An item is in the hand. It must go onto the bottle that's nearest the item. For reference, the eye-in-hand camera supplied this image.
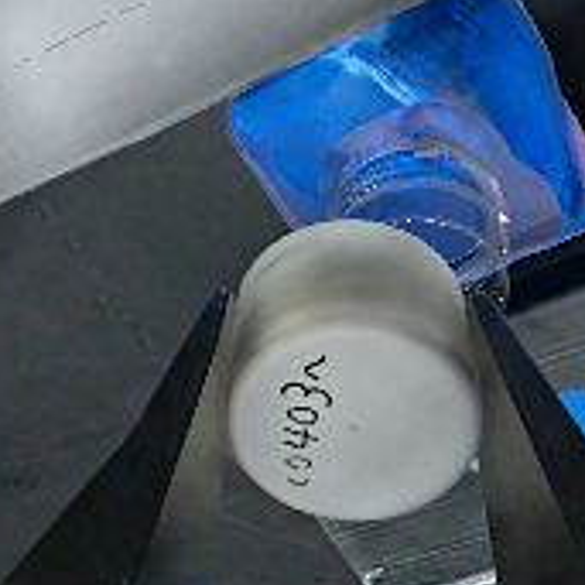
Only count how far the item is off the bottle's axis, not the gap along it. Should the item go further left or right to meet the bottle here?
right
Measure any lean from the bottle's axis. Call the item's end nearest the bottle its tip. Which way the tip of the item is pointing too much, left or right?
It points too much to the left.
